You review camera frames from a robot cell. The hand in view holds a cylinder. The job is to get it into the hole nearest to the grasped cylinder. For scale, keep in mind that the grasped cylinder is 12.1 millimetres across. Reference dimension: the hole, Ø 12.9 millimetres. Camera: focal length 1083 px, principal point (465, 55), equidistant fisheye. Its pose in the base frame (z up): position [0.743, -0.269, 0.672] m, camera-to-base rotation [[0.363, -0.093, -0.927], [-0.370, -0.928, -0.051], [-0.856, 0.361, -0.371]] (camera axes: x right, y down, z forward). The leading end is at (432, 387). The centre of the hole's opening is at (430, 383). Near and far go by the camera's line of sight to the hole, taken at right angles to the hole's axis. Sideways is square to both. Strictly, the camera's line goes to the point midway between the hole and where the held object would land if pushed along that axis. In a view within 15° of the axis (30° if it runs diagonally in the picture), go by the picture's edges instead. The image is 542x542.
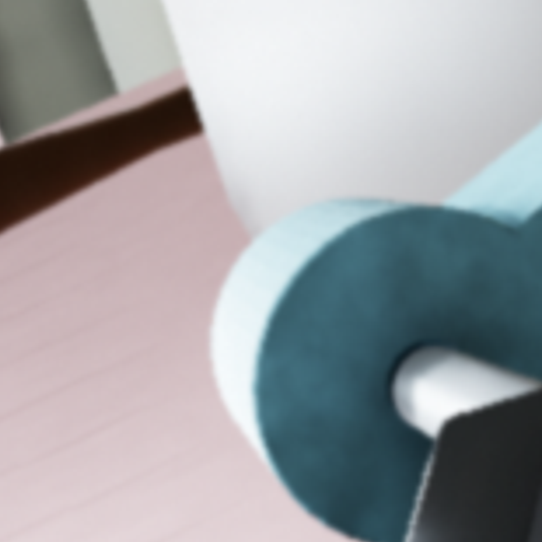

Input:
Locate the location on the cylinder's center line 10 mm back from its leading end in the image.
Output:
(462, 401)
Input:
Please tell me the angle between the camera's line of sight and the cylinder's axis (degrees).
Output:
27 degrees
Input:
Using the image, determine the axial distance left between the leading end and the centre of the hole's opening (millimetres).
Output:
2.1 mm
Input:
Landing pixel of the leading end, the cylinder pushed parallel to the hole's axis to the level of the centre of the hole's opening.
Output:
(427, 384)
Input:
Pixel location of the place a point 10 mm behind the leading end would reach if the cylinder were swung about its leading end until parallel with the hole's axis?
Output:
(457, 401)
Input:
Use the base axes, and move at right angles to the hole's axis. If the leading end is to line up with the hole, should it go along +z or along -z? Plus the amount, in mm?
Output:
-z, 0.5 mm
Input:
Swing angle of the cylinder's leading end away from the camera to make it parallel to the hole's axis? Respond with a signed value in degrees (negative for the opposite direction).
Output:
4
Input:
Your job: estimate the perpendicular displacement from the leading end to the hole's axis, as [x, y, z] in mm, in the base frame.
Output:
[0.0, -0.1, -0.5]
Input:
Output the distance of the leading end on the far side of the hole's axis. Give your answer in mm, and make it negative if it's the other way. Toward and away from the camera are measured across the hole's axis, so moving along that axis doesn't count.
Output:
-0.4
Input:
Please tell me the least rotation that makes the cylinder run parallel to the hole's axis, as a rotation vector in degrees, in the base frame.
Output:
[0, -4, 2]
